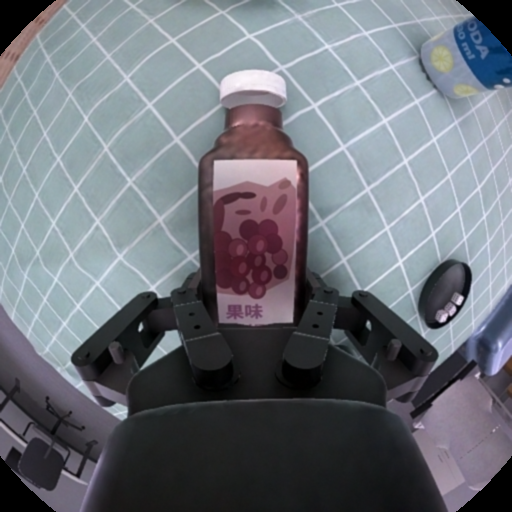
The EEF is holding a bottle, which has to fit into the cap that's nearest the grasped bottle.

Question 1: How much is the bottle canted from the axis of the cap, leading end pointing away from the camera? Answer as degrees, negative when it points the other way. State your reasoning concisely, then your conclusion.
If it were straight, the bottle would be seen about 74° from end-on
It's seen about 64° from end-on
Its back end leans 74 - 64 = 10° toward the camera, so its leading end points away from the camera
=> 10

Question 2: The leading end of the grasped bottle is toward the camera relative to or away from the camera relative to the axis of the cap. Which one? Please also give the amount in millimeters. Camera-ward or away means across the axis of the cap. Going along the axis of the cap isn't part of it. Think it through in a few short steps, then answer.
Leading end at [253, 116], cap at [253, 101]
Gap along the axis ≈ 9.6 mm
Pushed straight in, it lands at [253, 102]
Its miss has a component of 1.0 px away from the camera
Scale that way ≈ 0.51 px/mm
Offset = 1.0 / 0.51 = 2.0 mm
=> Away, 2.0 mm

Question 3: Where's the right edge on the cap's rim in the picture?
[283, 102]

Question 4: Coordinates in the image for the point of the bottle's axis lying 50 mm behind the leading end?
[253, 193]

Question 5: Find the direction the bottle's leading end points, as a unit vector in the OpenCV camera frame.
[-0.01, -0.98, -0.18]

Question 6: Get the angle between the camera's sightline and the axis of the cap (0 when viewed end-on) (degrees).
70°

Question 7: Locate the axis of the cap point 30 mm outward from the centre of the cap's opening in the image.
[253, 146]

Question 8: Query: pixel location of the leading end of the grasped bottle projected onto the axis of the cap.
[253, 115]

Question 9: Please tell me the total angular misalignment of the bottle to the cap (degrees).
9°
